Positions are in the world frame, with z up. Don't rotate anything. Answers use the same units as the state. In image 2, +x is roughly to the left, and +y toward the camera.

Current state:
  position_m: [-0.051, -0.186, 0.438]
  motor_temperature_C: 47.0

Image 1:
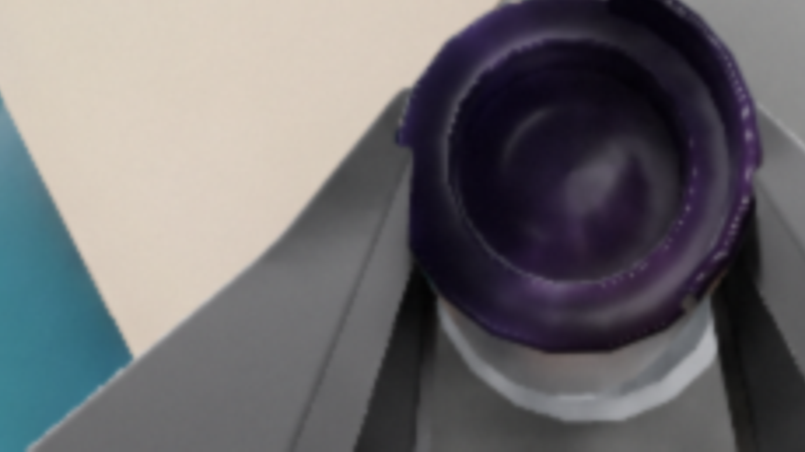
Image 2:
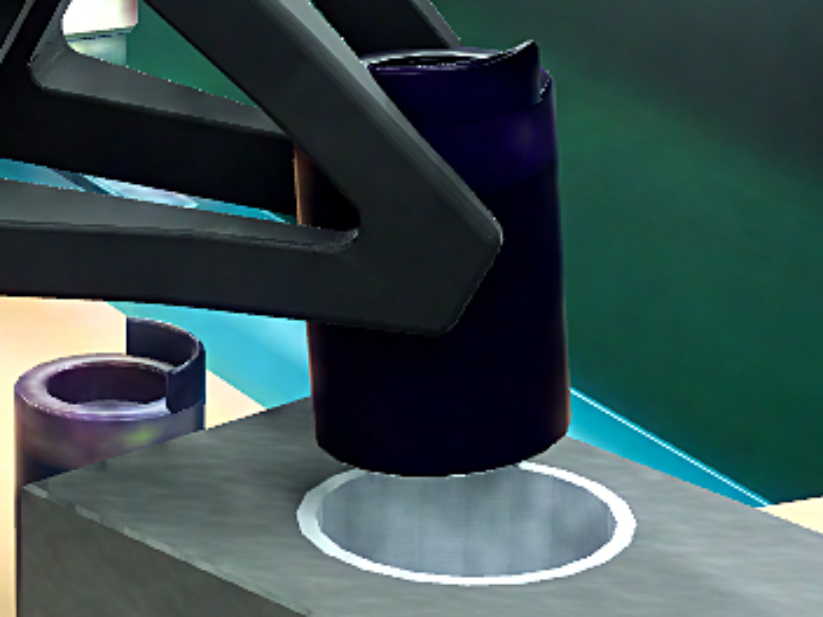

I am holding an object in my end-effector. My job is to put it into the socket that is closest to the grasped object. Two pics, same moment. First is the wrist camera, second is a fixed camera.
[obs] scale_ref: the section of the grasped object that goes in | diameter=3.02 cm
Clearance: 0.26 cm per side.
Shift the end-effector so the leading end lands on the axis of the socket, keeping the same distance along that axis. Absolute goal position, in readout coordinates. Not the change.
[-0.054, -0.183, 0.438]
